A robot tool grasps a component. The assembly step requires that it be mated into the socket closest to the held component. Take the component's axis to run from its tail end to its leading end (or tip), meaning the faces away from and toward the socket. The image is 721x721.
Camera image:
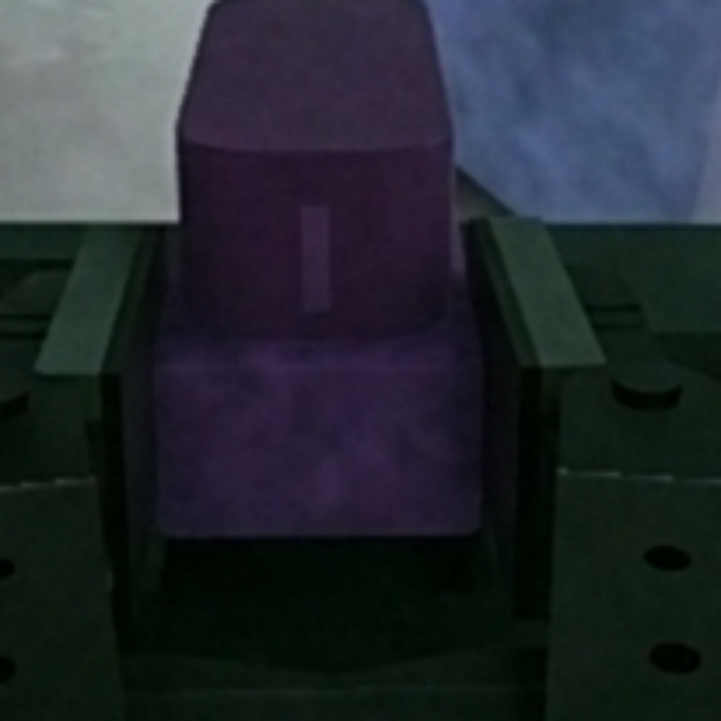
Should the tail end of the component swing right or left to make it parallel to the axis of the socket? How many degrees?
0°
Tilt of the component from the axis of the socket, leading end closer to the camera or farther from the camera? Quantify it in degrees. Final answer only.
closer, 4°
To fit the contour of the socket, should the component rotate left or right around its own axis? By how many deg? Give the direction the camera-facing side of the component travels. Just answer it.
left, 1°
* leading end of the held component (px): (320, 376)
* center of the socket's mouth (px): (318, 398)
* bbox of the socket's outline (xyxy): [126, 259, 495, 592]
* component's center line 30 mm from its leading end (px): (317, 119)
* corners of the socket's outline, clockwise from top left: (191, 259), (454, 260), (495, 592), (126, 591)
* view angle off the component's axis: 62°
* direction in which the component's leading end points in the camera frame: [0.01, 0.94, 0.34]
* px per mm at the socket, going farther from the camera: 4.8
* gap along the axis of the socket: 4 mm
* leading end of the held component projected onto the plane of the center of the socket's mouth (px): (320, 407)
